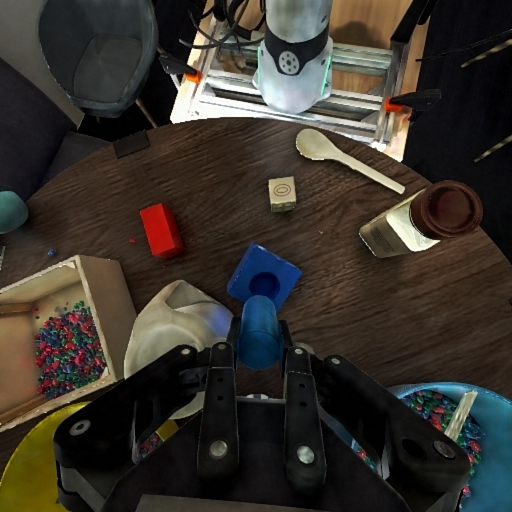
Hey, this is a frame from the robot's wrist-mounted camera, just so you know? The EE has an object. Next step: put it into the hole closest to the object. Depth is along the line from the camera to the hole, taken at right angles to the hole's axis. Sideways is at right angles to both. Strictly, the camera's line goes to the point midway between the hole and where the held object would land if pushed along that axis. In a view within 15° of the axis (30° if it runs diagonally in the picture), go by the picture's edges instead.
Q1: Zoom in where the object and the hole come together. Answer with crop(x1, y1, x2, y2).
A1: crop(190, 270, 310, 390)
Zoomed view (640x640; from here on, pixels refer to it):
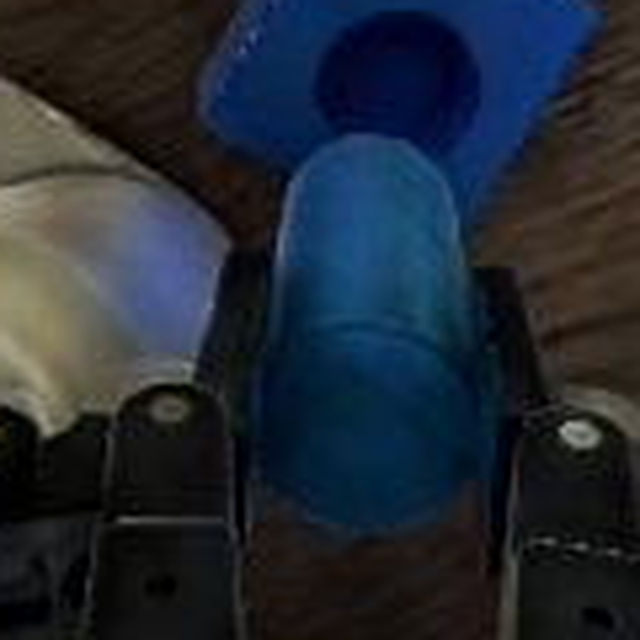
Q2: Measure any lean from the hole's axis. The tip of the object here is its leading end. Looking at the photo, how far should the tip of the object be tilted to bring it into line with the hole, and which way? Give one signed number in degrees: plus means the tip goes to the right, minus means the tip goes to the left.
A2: -8°
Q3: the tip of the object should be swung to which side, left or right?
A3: left
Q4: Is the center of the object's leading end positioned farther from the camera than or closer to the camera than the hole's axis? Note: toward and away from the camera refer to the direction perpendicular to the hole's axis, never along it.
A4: Farther
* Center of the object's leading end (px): (369, 212)
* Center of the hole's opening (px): (397, 92)
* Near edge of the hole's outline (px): (368, 16)
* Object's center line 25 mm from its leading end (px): (368, 287)
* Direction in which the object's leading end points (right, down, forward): [0.03, -0.21, 0.98]
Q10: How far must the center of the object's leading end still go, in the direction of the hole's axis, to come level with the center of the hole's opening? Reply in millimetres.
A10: Hard to tell at this size: about 7 to 30 mm. A closer look would help.
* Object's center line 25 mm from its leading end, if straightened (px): (392, 283)
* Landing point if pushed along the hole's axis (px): (354, 162)
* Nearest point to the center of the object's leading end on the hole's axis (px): (418, 136)
